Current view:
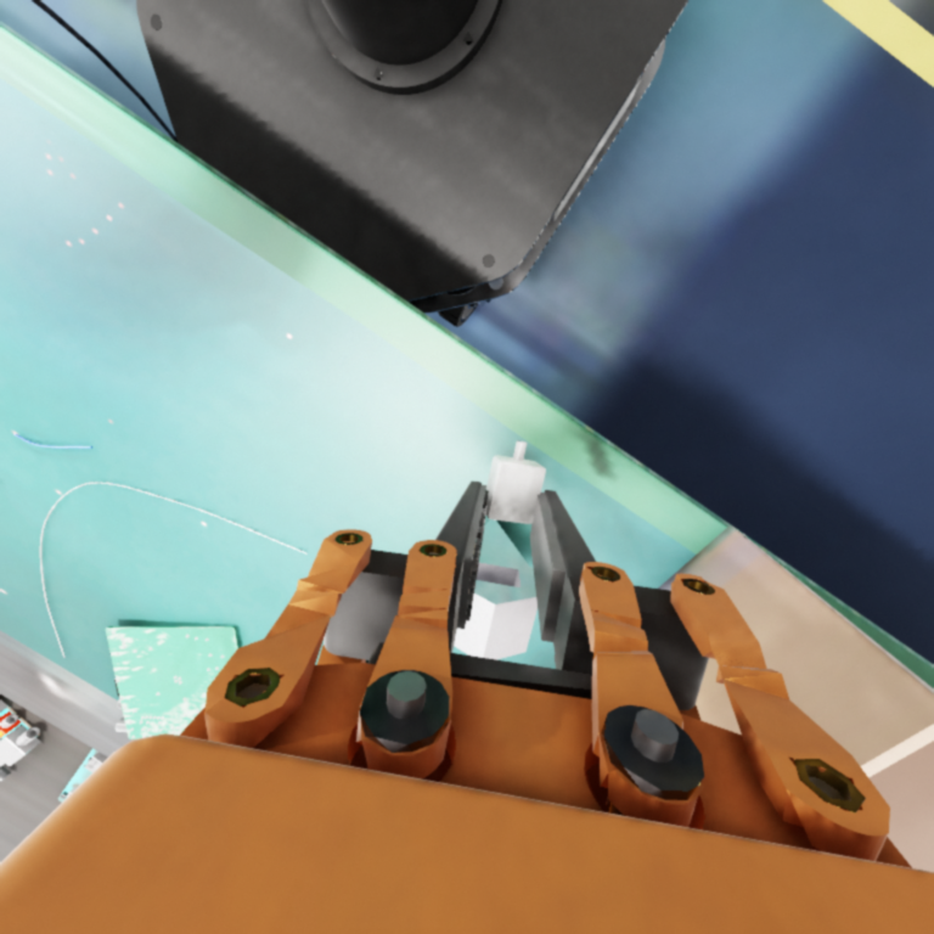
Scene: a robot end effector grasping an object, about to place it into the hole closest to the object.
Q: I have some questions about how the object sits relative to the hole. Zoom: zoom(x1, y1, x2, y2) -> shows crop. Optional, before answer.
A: zoom(390, 410, 600, 620)
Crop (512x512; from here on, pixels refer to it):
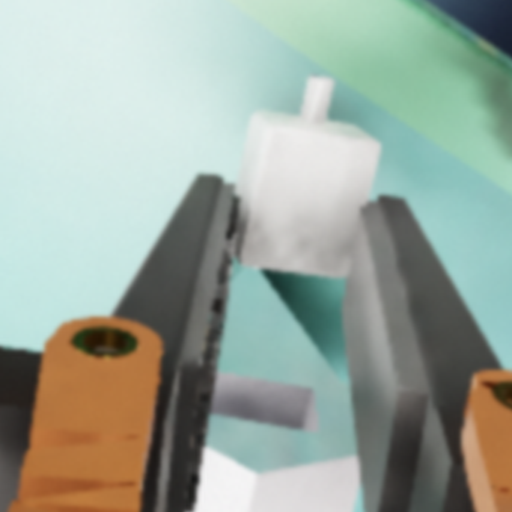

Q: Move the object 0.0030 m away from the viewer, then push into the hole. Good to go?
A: No. Swing the object's back end 5° toward the viewer, pivoting on its leading end. Roll it 13° clockwise, as seen from its back end. Then make that move, and push it straight in.

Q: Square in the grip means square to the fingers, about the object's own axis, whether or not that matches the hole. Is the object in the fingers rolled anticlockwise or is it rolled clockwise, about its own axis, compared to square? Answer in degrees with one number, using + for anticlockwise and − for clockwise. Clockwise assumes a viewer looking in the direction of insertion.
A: 16

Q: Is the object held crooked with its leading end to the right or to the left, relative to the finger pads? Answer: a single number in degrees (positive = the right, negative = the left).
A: -6
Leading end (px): (284, 261)
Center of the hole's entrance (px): (254, 399)
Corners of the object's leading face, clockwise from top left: (221, 242), (327, 256), (349, 281), (236, 267)
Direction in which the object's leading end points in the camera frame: [-0.20, 0.96, 0.22]
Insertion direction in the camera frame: [-0.17, 0.94, 0.30]
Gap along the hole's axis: 0.0276 m
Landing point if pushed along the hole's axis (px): (251, 407)
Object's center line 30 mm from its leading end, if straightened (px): (324, 84)
